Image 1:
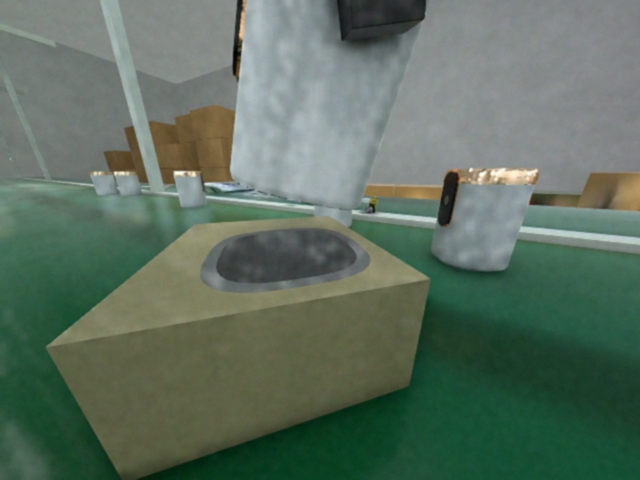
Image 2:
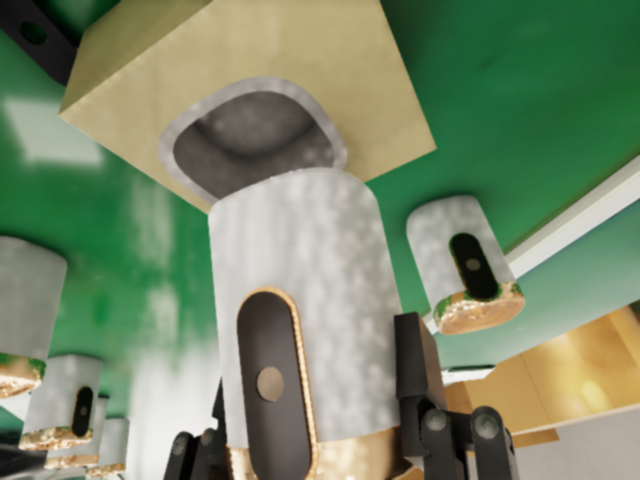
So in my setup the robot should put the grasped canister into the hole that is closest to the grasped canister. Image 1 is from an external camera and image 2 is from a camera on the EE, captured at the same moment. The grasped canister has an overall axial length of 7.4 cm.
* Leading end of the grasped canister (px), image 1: [295, 189]
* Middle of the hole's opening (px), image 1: [287, 248]
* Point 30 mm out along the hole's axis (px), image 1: [283, 168]
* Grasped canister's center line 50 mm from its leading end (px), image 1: [328, 36]
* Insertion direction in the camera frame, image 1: [0.00, 0.95, 0.32]
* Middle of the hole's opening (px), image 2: [258, 159]
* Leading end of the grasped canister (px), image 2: [295, 206]
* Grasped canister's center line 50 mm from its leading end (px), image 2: [321, 367]
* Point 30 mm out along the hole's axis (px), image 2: [264, 229]
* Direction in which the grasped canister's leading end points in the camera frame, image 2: [-0.16, -0.94, 0.29]
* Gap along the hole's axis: 22 mm
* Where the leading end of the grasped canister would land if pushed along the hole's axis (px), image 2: [288, 157]
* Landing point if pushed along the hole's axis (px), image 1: [297, 240]

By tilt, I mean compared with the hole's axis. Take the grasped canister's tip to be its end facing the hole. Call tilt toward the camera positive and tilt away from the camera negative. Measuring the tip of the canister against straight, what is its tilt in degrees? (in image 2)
+15°

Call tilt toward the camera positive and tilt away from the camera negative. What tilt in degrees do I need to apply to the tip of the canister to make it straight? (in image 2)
-15°

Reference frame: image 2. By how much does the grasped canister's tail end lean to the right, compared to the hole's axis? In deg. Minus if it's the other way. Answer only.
1

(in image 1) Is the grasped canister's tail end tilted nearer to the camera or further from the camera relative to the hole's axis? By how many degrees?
Nearer, 5 deg

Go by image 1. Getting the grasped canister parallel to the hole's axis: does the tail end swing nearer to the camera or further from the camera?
Further
